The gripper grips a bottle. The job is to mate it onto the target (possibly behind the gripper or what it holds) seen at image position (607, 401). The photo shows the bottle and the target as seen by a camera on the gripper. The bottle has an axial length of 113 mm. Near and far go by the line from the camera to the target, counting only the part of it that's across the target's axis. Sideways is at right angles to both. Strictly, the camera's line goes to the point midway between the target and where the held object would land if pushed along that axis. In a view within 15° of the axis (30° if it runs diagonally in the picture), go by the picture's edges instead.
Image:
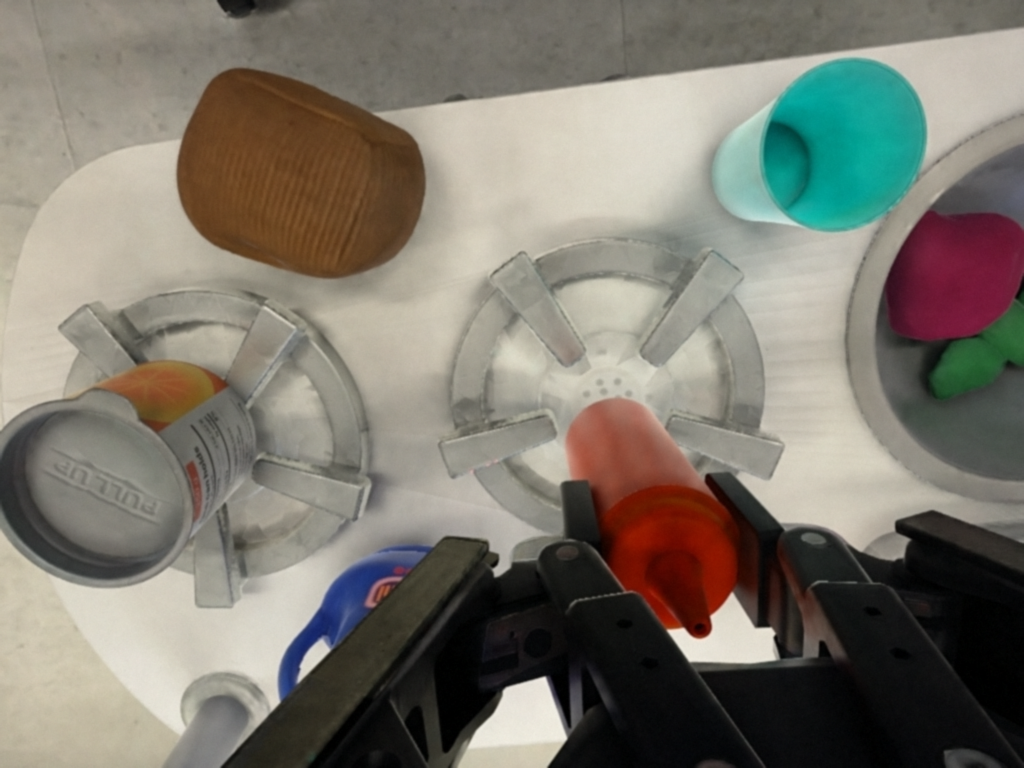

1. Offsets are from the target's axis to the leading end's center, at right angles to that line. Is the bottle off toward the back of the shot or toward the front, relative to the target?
Toward the back
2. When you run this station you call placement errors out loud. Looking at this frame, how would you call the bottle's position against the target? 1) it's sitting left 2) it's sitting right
1
